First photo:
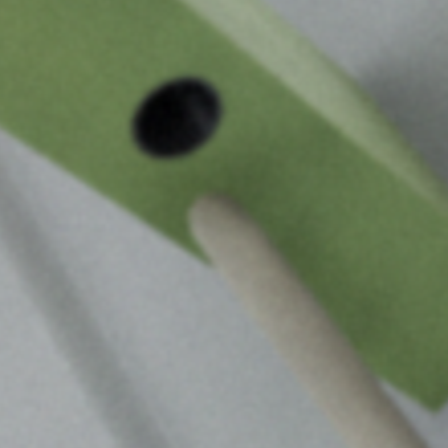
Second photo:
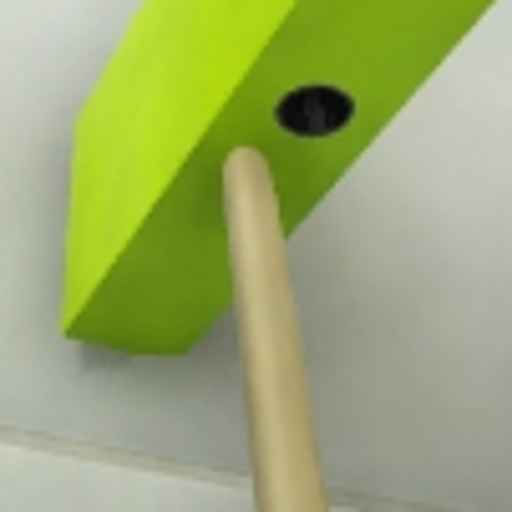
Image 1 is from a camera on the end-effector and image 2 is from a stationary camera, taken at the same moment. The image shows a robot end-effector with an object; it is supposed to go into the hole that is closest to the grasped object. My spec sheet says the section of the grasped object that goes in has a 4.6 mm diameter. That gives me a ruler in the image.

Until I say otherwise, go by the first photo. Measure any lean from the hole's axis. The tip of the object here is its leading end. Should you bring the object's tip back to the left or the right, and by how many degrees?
The left, 2°
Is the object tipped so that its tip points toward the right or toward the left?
Its tip points toward the right.
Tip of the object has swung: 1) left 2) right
2
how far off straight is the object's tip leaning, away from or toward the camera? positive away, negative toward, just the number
+2°
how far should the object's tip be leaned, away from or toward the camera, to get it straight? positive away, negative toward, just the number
-2°
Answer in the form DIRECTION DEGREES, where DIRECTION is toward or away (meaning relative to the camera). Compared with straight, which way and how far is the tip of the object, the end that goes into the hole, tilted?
away 2
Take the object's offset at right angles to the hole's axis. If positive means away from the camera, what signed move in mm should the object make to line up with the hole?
-7.5 mm
